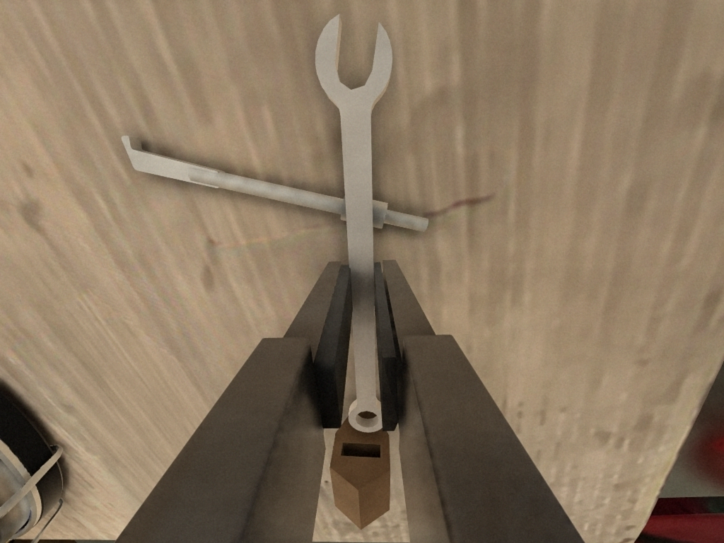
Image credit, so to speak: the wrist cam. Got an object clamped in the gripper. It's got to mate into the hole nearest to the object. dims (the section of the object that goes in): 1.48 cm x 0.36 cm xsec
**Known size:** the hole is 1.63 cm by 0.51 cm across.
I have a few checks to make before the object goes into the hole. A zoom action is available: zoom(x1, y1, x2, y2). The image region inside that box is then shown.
zoom(260, 310, 450, 500)
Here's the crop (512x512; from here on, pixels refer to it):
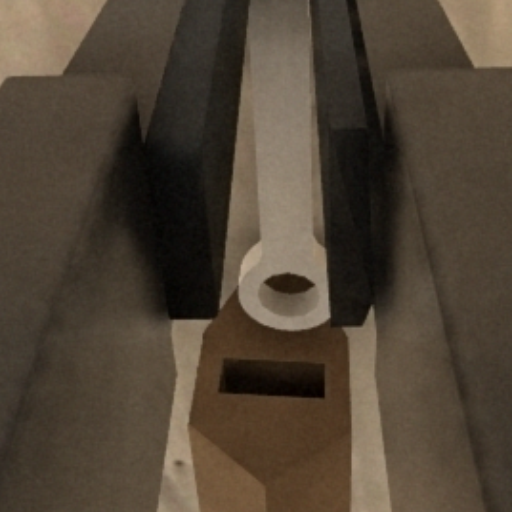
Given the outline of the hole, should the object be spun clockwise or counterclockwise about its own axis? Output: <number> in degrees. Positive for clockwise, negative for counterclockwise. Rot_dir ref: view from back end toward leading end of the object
1
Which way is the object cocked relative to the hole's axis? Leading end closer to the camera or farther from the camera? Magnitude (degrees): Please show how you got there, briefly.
If it were straight, the object would be seen about 34° from end-on
It's seen about 35° from end-on
Its back end leans 35 - 34 = 1° farther from the camera, so its leading end points closer to the camera
So: closer, 1 degree
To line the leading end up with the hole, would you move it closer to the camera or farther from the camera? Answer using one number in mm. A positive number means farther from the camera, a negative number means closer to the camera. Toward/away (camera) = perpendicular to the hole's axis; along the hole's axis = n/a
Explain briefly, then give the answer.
Leading end at (290, 318), hole at (272, 377)
Gap along the axis ≈ 10.9 mm
Pushed straight in, it lands at (292, 364)
Its miss has a component of 12.3 px farther from the camera
Scale that way ≈ 6.82 px/mm
Offset = 12.3 / 6.82 = 1.8 mm
So: -1.8
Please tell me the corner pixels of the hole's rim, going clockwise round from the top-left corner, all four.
(222, 358), (324, 363), (324, 398), (218, 392)
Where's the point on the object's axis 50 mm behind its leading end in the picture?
(278, 38)
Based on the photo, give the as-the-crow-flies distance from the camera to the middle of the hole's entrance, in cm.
12.4 cm
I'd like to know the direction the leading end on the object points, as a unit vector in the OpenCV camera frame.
[0.04, 0.93, 0.36]
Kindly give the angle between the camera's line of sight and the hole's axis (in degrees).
30 degrees
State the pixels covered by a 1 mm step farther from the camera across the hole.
6.9
